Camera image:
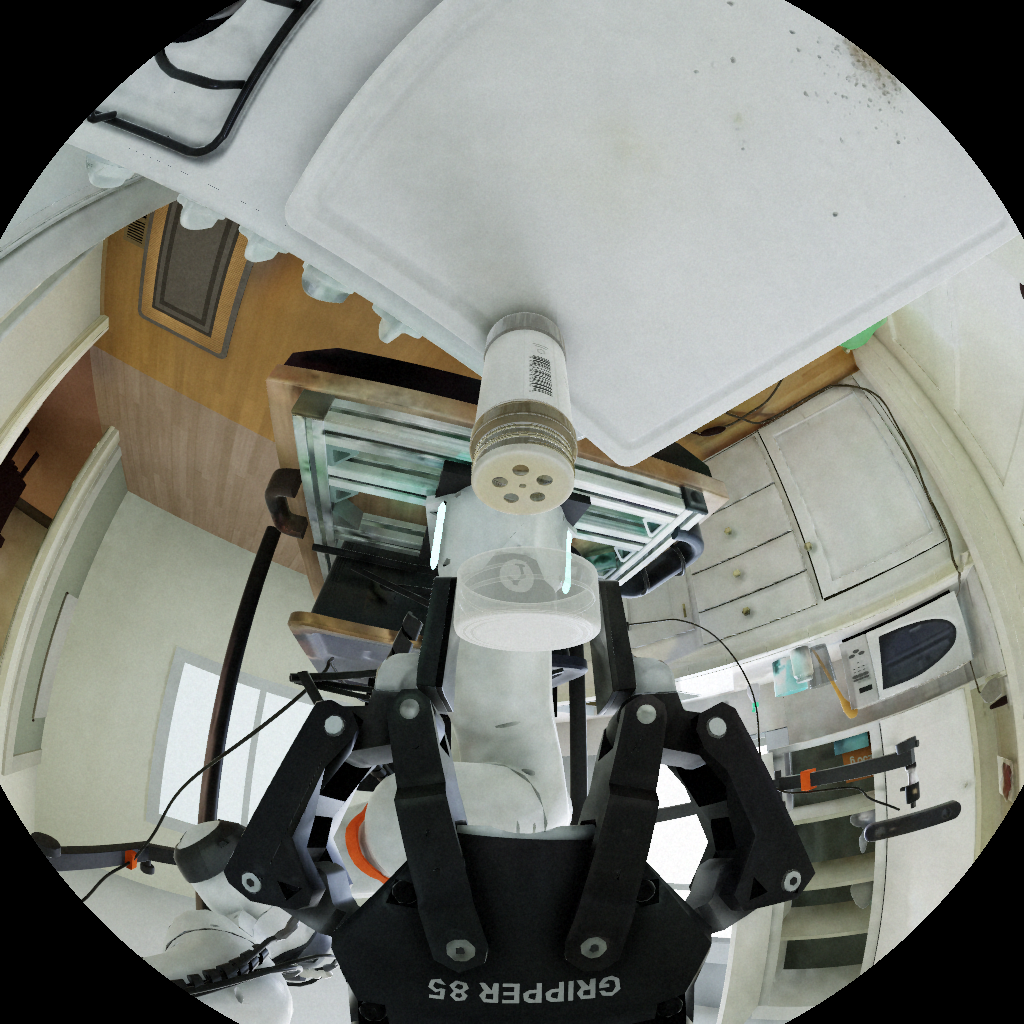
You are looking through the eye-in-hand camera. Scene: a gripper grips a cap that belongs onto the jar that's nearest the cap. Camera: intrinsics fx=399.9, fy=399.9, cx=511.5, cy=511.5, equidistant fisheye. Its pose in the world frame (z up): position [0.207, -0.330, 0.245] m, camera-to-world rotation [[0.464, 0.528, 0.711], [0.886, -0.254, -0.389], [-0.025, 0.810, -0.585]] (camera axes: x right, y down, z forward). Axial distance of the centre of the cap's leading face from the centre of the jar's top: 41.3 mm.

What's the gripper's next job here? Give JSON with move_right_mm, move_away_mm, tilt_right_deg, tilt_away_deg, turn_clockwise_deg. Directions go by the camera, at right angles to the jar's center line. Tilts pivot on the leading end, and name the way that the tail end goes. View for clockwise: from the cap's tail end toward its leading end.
{"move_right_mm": -1.8, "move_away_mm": 4.7, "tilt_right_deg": 0, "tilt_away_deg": -3, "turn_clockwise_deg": 0}
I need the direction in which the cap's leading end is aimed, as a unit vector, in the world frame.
[-0.04, 0.02, -1.00]
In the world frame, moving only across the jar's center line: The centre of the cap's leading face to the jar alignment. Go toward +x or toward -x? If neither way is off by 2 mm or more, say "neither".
+x
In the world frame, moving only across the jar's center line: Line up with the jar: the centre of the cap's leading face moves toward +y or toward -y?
-y
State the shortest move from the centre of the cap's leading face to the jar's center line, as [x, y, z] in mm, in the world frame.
[3.4, -3.7, 0.0]
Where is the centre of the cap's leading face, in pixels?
[527, 579]
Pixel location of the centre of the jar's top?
[522, 486]
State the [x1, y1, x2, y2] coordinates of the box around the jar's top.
[470, 449, 573, 516]
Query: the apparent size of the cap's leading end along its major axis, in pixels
141 px
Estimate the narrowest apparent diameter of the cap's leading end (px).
57 px
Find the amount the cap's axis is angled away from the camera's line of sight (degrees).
66°
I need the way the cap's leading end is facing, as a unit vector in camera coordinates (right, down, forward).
[0.03, -0.84, 0.55]
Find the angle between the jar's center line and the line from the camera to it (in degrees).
50°
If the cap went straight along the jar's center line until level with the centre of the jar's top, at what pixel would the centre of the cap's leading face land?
[527, 478]
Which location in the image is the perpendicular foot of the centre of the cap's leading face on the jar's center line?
[521, 585]
